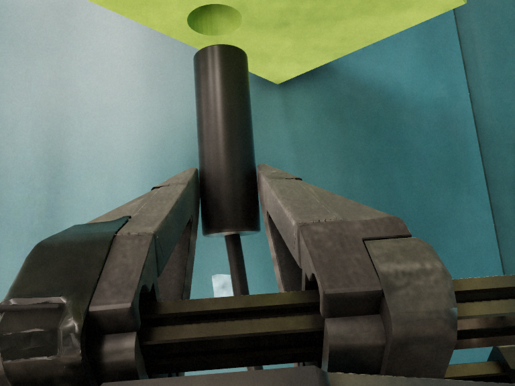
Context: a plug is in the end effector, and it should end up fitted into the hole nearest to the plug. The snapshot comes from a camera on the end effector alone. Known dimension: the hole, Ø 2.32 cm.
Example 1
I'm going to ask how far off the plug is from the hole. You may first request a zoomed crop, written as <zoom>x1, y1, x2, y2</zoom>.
<zoom>130, 0, 430, 300</zoom>
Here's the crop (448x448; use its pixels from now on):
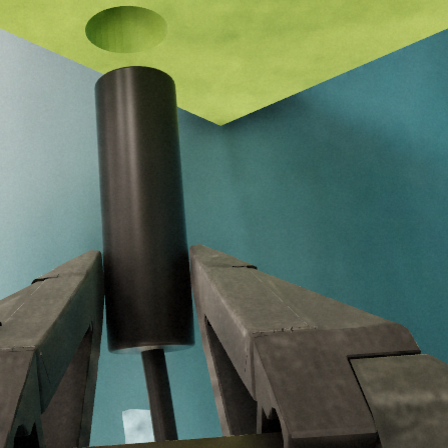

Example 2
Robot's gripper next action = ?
Shift the plug 1.2 mm to the left and 3.3 mm away from the viewer. Then push it straight in.

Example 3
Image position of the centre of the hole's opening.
(126, 31)

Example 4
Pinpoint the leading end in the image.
(134, 85)

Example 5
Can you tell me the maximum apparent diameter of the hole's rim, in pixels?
83 px

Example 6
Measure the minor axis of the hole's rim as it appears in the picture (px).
47 px

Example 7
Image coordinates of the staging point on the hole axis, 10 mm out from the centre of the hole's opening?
(129, 63)

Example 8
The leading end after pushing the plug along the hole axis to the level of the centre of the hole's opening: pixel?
(130, 24)

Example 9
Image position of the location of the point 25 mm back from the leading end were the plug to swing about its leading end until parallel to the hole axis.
(140, 172)
